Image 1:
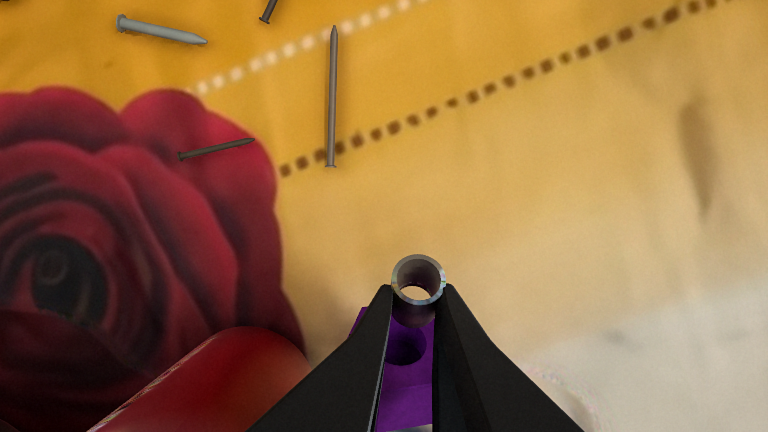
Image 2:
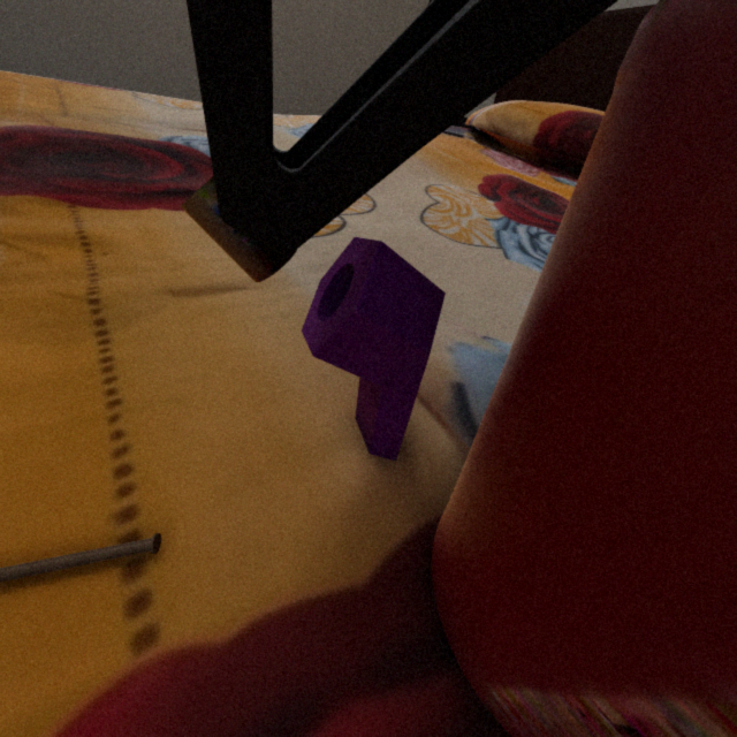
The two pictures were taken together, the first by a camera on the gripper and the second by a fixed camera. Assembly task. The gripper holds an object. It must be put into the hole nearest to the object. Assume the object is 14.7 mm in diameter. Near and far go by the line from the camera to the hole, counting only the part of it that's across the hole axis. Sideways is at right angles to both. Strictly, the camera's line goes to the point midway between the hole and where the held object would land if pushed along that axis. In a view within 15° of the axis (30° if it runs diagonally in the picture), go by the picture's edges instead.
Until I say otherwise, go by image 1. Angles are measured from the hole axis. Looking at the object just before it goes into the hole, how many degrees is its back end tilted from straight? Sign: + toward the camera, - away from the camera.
+21°
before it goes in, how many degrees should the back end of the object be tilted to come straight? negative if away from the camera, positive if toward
-21°
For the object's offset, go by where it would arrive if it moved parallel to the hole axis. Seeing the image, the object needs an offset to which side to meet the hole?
The left
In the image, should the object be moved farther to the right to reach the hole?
No
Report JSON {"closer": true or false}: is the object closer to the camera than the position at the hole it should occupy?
{"closer": false}
